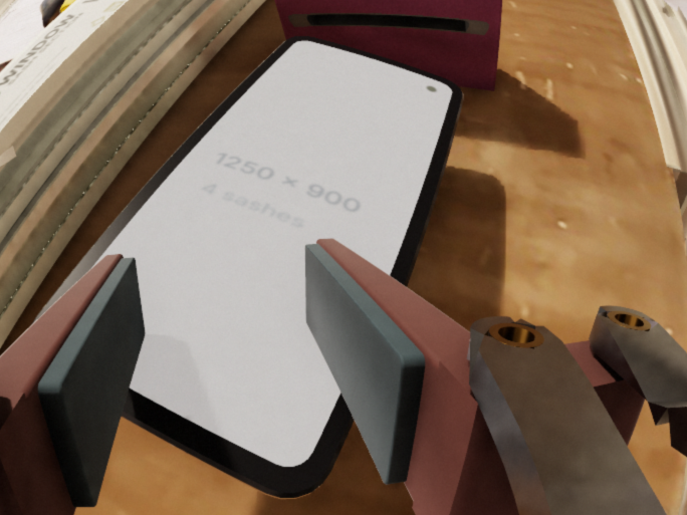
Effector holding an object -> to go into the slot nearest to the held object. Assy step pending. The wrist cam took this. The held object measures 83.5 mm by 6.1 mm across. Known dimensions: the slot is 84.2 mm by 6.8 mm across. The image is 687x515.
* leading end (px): (377, 60)
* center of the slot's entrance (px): (386, 20)
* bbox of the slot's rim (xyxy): [306, 14, 469, 32]
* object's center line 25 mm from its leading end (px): (363, 83)
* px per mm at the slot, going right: 2.0
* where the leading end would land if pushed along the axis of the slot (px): (385, 20)
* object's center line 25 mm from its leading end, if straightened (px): (370, 92)

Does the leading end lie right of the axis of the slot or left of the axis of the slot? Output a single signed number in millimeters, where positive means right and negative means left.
-0.3

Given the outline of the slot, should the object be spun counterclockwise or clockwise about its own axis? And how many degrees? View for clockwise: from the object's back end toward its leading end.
13 degrees counterclockwise

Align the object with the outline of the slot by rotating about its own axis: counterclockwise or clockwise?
counterclockwise

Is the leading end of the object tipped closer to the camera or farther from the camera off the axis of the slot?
farther

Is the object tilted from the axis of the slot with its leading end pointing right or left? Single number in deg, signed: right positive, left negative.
9

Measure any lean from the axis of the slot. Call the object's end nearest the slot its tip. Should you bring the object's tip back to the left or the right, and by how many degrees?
The left, 9°
